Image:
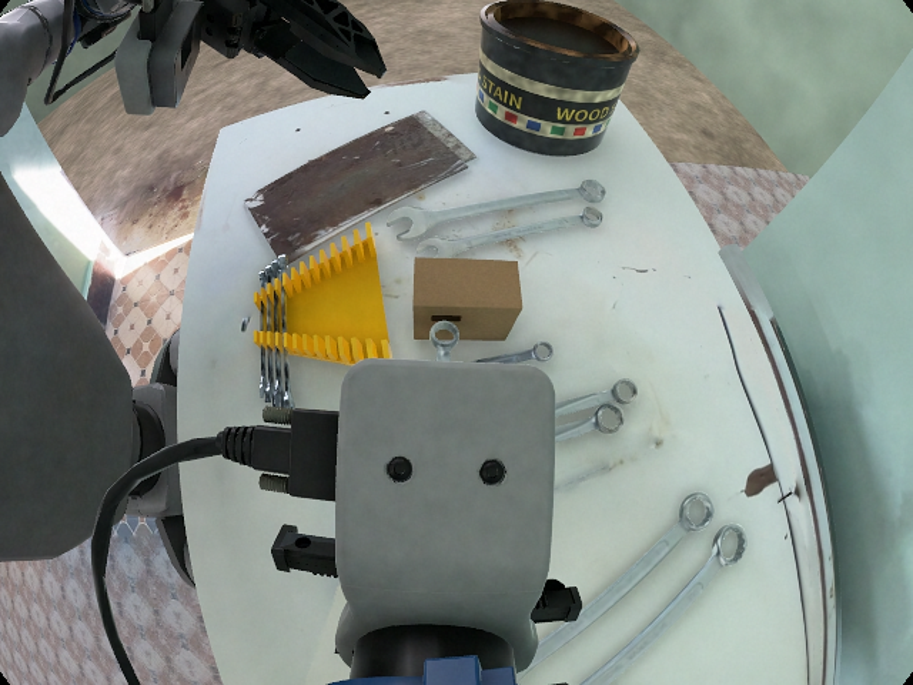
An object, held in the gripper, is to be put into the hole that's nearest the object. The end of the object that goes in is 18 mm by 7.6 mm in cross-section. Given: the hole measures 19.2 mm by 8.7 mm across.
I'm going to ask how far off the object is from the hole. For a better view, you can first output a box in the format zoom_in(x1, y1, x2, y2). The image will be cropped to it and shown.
zoom_in(380, 260, 530, 410)
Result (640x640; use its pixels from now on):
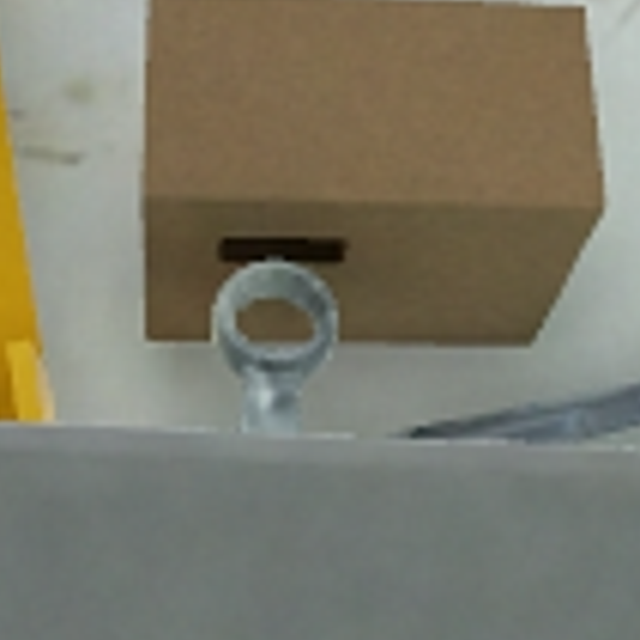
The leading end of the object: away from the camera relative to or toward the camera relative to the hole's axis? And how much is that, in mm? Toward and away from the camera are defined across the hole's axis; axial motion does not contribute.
Away, 0.1 mm
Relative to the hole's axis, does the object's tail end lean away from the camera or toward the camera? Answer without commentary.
Toward
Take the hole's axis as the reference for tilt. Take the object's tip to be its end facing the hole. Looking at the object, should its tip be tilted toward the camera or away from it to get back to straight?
toward
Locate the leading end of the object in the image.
(277, 270)
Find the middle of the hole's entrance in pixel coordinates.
(281, 251)
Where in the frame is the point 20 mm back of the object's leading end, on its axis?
(270, 391)
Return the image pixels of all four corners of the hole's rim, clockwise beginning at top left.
(217, 236), (349, 239), (343, 264), (215, 262)
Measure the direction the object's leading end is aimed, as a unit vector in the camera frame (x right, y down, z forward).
[0.03, -0.86, 0.51]
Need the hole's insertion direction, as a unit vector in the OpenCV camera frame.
[-0.02, -0.93, 0.37]
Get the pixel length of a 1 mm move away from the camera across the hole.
2.9
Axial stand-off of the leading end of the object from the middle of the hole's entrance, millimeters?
3.1 mm
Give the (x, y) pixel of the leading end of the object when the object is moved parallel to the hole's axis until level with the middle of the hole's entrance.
(276, 251)
